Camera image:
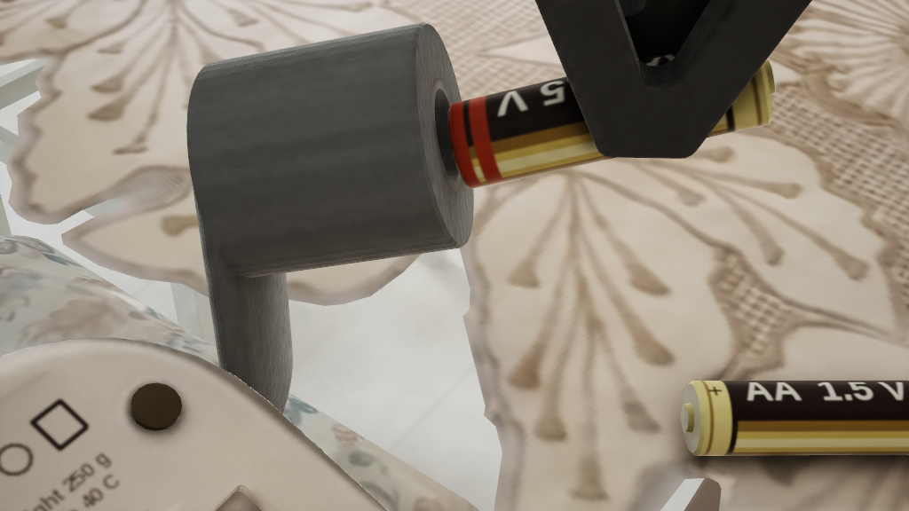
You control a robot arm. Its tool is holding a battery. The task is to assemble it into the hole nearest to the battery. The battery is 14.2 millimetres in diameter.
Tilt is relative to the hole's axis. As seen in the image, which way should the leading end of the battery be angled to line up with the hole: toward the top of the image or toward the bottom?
top

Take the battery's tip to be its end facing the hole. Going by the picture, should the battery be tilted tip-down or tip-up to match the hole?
tip-up

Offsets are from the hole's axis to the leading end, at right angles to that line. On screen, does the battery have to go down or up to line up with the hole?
Up

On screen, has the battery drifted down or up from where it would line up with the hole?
Down

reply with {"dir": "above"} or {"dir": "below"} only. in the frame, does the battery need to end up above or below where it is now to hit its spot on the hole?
{"dir": "above"}
